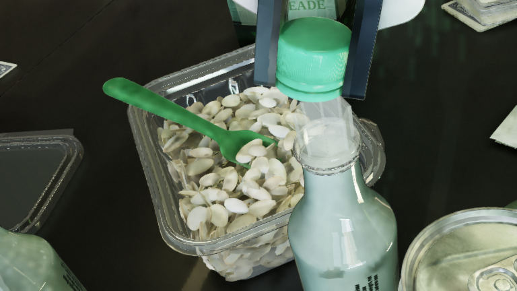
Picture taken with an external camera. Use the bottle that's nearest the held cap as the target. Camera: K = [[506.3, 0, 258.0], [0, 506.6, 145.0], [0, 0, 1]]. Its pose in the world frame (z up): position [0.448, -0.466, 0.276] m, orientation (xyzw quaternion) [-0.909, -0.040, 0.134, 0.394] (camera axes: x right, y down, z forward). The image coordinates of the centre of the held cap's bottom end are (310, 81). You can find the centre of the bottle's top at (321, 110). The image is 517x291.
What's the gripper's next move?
Swing the held cap's back end 14 deg to the left, pivoting on its leading end. Move the held cap 2 mm to the right. Then push it straight on.

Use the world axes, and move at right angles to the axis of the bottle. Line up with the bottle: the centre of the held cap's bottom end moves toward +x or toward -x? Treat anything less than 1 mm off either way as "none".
+x

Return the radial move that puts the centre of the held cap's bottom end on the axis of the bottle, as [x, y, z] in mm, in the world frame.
[2.0, 0.9, 0.0]

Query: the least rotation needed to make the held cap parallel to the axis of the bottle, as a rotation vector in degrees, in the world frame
[4, -13, 0]
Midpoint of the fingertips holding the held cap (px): (310, 81)
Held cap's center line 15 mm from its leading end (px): (314, 42)
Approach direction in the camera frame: [0.21, 0.73, 0.65]
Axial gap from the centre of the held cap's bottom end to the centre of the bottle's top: 14 mm
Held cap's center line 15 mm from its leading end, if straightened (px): (303, 43)
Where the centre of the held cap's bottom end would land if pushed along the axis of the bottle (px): (315, 112)
